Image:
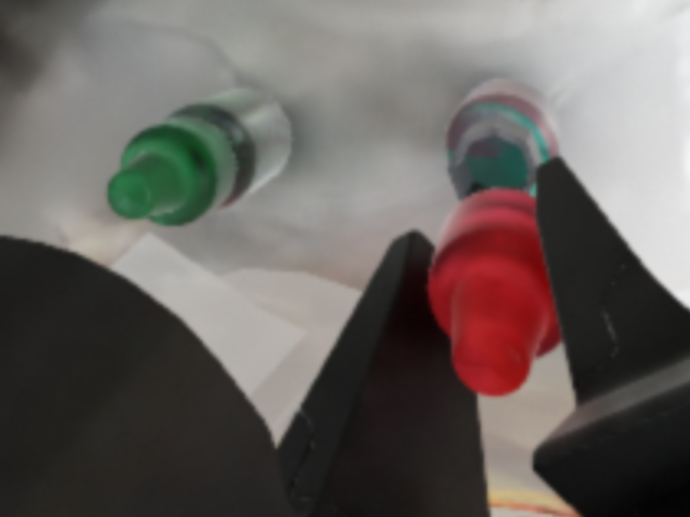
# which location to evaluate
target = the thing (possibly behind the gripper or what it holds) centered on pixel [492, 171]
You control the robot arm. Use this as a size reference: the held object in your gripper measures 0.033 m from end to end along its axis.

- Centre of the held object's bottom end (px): (509, 250)
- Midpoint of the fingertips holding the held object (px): (490, 222)
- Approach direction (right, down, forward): [0.08, -0.21, 0.97]
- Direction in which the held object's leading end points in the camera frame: [0.10, -0.36, 0.93]

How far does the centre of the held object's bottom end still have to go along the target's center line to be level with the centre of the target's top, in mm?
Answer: Unclear when looking along the axis: roughly 25 to 44 mm. A look from the side would settle it.
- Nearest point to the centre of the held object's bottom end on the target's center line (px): (468, 219)
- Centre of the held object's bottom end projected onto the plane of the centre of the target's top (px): (526, 197)

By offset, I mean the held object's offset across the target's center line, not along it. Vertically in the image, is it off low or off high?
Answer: Low

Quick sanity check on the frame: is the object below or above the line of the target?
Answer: Below

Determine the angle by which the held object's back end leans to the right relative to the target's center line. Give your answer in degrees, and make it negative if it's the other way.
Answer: -1

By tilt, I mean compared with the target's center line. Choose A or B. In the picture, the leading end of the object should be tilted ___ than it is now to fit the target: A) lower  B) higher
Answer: A
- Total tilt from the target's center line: 9°
